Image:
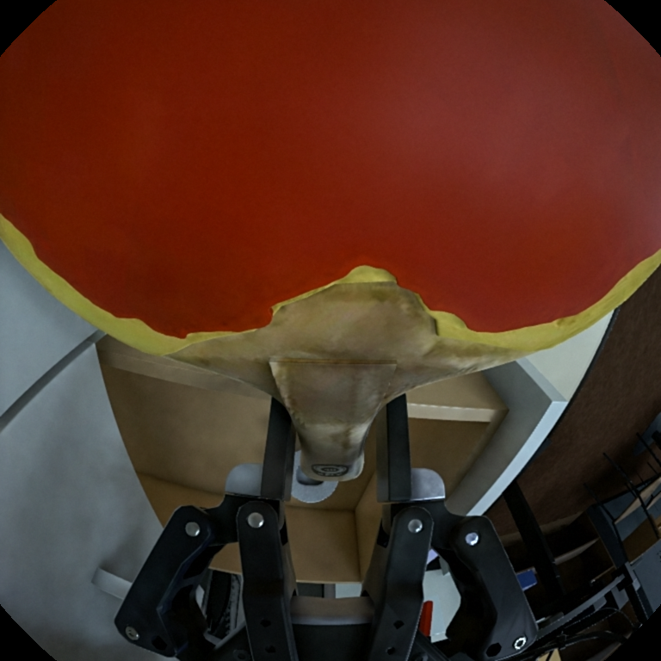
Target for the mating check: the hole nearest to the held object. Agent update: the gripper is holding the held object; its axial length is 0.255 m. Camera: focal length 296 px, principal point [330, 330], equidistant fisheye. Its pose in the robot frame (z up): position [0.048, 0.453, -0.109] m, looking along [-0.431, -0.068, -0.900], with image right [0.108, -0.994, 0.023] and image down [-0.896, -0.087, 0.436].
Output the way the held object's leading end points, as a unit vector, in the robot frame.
[-0.90, -0.09, -0.43]

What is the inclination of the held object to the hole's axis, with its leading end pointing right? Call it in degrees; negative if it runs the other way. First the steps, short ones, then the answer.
Leading end at [332, 459]
50 mm back along its center line: [335, 428]
If it were straight, that would be at [346, 447]
The difference has a component of 10.7 px left
At about 2.7 px/mm, that's 10.7 / 2.7 = 4.0 mm
Its back end leans asin(4.0 / 50) = 5° that way, so its leading end points right
Final answer: 5

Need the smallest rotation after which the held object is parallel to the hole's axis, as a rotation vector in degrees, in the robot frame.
[3, -8, -4]

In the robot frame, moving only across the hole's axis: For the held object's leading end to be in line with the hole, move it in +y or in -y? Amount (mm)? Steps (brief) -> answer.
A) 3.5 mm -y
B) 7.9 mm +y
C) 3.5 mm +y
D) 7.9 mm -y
Move right ≈ -3.6 mm, along [0.02, -1.00, -0.03]
Move down in the image ≈ 2.4 mm, along [-0.56, -0.04, 0.83]
y: -3.6 × -1.0 + 2.4 × -0.04 = 3.5 mm
Final answer: C

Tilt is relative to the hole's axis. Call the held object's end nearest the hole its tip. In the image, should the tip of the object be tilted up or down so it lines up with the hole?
up

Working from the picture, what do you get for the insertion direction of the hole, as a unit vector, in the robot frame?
[-0.83, 0.00, -0.56]

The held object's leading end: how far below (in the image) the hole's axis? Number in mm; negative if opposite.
-2.4

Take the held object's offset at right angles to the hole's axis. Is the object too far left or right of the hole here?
right

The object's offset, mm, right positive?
3.6 mm

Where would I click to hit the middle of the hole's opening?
[310, 475]

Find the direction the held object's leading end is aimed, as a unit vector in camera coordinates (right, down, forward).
[-0.02, 0.62, 0.78]

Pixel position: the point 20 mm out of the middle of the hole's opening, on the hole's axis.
[311, 474]

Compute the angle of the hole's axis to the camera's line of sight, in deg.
3°

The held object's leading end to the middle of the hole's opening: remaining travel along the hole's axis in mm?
Hard to tell from nearly end-on: about 165 to 201 mm. A side view would settle it.

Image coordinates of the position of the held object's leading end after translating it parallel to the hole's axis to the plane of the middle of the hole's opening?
[313, 473]
